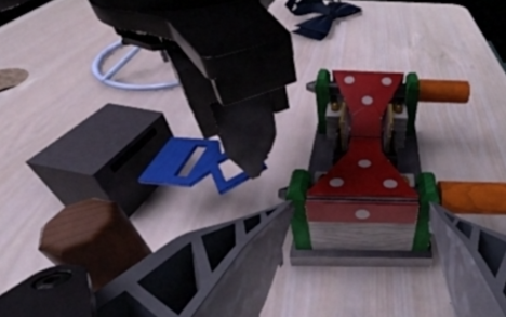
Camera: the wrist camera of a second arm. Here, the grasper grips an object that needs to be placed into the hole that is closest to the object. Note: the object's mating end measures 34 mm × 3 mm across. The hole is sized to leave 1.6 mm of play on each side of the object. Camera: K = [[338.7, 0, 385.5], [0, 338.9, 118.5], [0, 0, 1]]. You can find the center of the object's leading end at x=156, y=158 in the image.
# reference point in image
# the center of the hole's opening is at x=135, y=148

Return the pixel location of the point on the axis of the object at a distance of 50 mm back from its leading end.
x=228, y=164
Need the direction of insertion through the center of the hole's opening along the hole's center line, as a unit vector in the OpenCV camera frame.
[-0.98, -0.16, 0.11]
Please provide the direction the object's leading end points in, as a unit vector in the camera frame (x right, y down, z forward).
[-0.98, -0.04, 0.20]
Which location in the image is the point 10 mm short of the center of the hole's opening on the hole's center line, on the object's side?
x=149, y=151
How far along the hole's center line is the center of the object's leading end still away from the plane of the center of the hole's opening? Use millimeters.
18.6 mm
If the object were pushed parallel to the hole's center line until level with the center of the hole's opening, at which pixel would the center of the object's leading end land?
x=129, y=153
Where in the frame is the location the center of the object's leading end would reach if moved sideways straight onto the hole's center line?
x=161, y=153
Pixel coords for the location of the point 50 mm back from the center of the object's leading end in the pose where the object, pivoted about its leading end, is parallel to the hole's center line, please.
x=231, y=172
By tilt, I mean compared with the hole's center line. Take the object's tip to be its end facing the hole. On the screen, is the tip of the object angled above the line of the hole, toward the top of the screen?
No
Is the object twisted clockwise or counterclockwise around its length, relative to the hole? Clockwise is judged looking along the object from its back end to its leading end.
Counterclockwise
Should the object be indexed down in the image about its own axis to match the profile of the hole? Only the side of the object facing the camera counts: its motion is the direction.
No
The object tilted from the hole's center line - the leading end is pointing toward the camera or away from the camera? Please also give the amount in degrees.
Away, 6.6 degrees
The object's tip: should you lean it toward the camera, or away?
toward
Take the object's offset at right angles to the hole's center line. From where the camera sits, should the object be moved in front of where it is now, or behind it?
behind
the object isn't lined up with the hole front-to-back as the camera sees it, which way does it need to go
back, away from the camera
